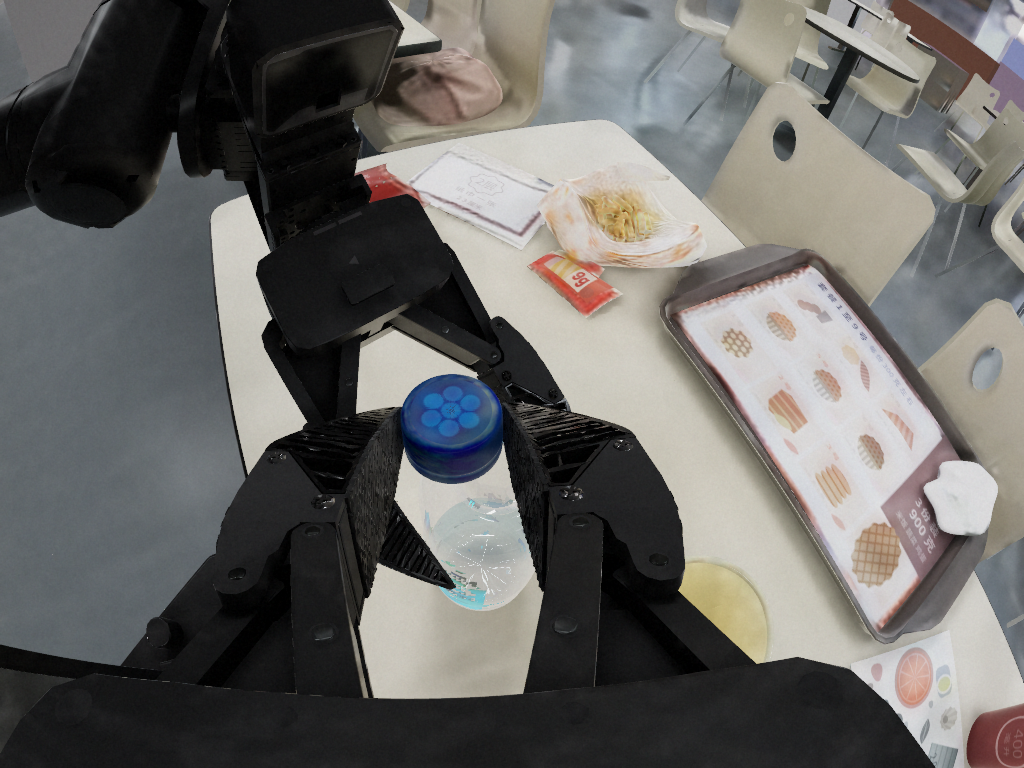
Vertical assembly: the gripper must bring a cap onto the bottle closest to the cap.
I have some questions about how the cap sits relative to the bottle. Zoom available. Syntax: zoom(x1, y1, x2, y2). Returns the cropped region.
zoom(340, 350, 590, 600)
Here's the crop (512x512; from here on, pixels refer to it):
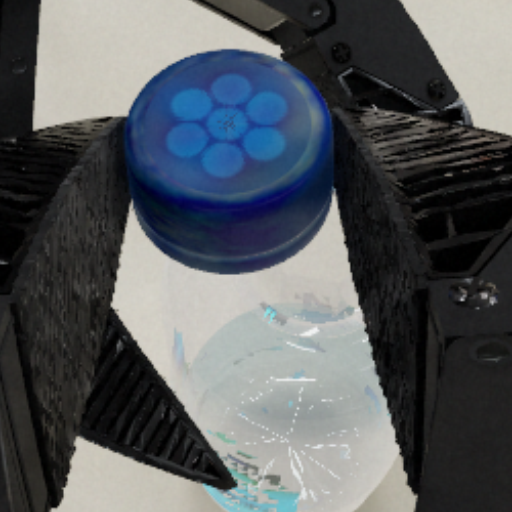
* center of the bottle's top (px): (321, 217)
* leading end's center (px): (232, 188)
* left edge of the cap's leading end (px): (133, 184)
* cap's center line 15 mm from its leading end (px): (227, 130)
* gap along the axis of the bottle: 11 mm
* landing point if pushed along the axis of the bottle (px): (233, 216)
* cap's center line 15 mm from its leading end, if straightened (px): (230, 143)
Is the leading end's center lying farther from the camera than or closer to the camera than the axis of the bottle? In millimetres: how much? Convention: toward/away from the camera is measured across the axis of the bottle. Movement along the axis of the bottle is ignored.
closer, 1 mm
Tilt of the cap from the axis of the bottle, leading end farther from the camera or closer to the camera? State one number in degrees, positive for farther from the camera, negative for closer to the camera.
-9
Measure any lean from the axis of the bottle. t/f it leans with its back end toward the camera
false
